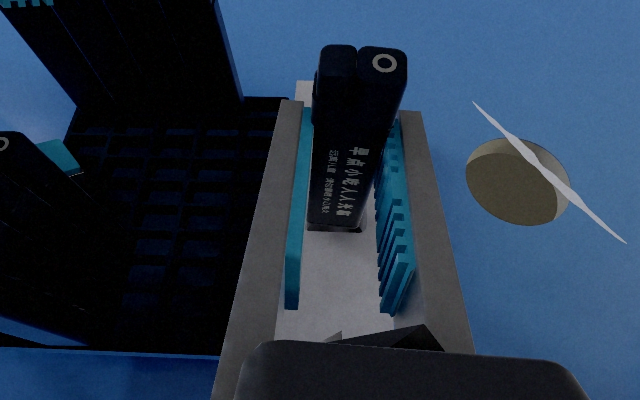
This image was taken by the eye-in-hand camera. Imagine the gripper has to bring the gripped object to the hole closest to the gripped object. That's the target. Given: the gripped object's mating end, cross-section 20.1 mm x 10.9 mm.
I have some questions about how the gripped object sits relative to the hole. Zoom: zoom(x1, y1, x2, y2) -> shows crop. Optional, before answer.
zoom(230, 30, 450, 250)
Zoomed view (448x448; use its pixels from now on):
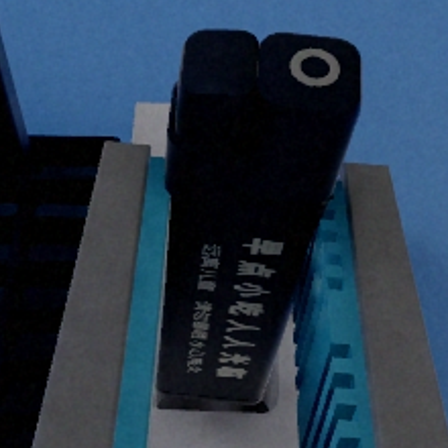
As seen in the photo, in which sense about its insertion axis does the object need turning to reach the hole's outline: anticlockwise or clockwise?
anticlockwise
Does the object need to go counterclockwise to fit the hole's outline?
Yes
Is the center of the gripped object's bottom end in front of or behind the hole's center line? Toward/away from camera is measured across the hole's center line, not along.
In front
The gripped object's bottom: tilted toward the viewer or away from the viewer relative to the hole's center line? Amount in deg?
1.4 deg away
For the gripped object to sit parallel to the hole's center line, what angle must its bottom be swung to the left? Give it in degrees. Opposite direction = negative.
-4.3
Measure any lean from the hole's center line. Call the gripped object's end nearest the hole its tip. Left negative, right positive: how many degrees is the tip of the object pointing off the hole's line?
-4.3°
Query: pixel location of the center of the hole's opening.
[213, 374]
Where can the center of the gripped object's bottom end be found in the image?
[209, 375]
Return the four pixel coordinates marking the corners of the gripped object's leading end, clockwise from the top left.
[158, 343], [264, 354], [261, 408], [151, 396]
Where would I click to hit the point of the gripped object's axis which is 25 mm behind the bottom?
[221, 310]
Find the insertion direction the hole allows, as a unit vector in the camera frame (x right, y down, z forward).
[0.02, 0.47, 0.88]
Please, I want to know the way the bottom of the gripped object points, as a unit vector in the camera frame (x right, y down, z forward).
[-0.05, 0.44, 0.89]
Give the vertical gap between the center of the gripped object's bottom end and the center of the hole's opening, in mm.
3.4
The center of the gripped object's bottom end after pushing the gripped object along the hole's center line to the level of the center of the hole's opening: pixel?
[209, 383]
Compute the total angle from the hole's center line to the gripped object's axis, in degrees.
4.5
